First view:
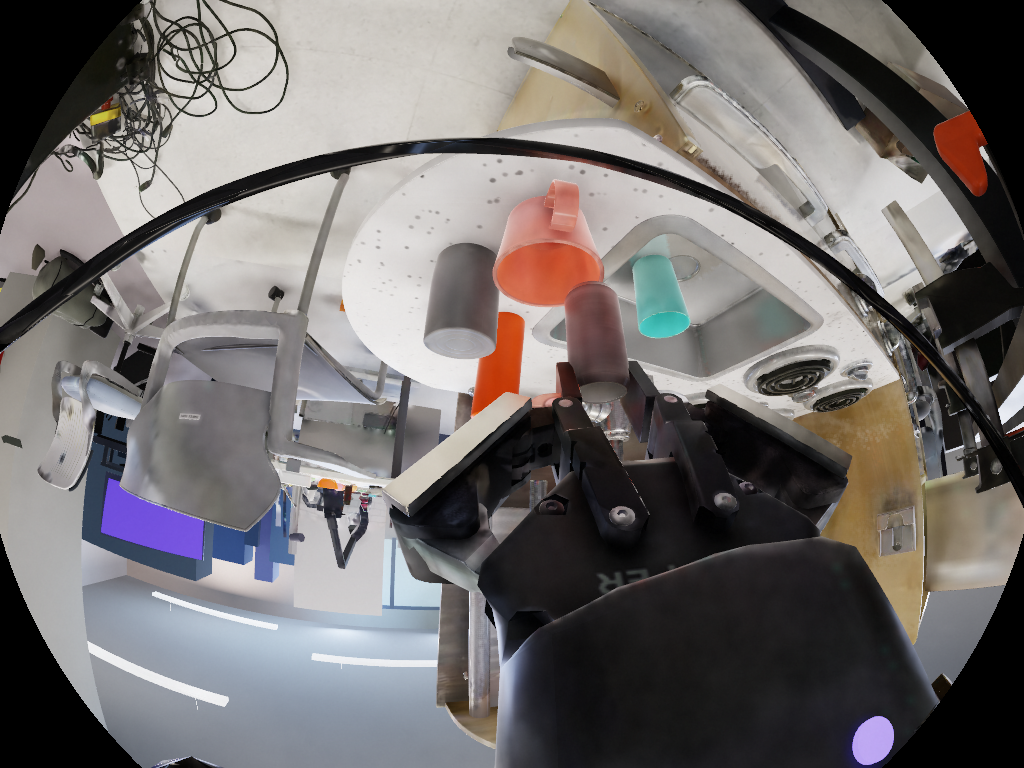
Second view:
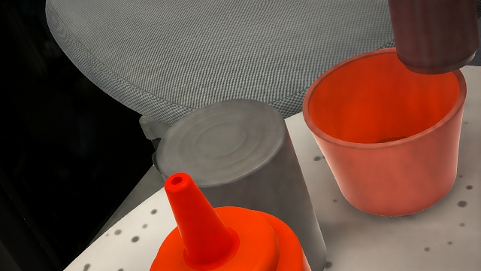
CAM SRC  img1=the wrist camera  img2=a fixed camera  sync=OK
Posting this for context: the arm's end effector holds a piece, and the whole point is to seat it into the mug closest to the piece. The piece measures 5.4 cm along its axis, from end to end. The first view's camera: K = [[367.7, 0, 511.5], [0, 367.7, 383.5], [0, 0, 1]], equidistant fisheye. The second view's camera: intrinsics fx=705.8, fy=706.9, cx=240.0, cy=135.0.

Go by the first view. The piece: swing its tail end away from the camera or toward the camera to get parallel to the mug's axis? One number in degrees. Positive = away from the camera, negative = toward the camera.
5

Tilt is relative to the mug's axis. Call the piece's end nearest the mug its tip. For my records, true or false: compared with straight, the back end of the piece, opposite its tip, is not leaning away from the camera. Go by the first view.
True
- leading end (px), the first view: (590, 296)
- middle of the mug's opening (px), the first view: (548, 277)
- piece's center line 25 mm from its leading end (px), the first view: (595, 337)
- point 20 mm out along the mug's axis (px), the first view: (549, 309)
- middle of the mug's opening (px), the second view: (381, 93)
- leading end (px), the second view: (438, 57)
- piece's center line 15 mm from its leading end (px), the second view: (433, 17)
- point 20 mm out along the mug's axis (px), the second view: (372, 47)
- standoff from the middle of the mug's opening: 11.1 mm
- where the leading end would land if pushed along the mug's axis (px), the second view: (441, 82)
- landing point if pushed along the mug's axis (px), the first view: (588, 278)

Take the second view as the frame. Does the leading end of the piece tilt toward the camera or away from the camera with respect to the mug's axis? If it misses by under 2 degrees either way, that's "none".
toward

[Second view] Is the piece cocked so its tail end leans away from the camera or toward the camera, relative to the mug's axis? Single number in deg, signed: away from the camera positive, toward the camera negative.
5
